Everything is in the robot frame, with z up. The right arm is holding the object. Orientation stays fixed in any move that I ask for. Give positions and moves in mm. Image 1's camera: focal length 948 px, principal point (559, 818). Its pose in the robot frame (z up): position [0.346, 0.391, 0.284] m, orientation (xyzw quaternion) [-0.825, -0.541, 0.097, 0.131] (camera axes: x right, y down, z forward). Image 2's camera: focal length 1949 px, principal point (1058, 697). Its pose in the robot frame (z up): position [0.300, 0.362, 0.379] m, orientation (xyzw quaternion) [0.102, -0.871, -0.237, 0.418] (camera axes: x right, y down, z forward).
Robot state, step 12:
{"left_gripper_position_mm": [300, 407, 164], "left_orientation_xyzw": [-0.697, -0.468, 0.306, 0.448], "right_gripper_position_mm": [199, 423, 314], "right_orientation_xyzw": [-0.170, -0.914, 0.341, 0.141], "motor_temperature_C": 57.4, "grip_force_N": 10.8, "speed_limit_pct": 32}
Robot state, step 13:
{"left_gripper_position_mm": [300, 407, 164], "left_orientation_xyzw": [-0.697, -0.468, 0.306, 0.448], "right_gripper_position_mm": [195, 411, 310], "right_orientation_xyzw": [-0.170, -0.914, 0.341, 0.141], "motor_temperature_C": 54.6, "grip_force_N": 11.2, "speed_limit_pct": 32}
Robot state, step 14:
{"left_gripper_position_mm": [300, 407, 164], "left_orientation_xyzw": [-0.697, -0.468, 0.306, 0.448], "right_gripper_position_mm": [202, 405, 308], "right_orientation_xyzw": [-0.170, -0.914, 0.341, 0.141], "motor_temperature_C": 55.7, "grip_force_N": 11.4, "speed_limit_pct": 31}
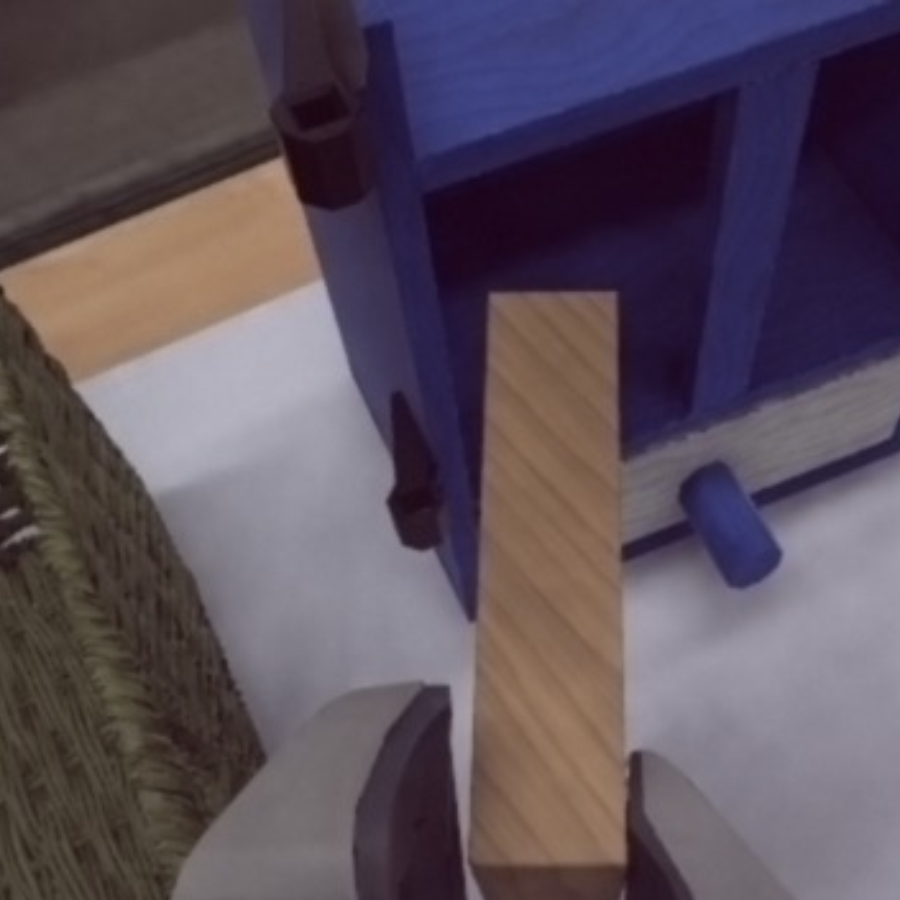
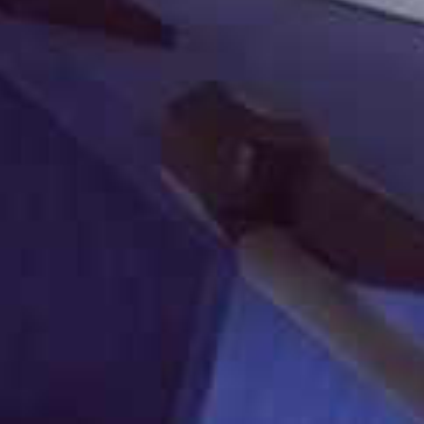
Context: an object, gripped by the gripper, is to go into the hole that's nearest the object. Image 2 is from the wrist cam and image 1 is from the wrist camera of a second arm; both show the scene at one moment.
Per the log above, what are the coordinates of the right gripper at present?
[202, 405, 308]

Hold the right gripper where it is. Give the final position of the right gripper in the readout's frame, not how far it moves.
[202, 405, 308]

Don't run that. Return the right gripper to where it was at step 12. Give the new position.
[199, 423, 314]

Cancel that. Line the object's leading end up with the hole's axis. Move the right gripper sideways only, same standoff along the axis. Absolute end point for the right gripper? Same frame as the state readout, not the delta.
[201, 399, 308]

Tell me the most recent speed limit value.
31%
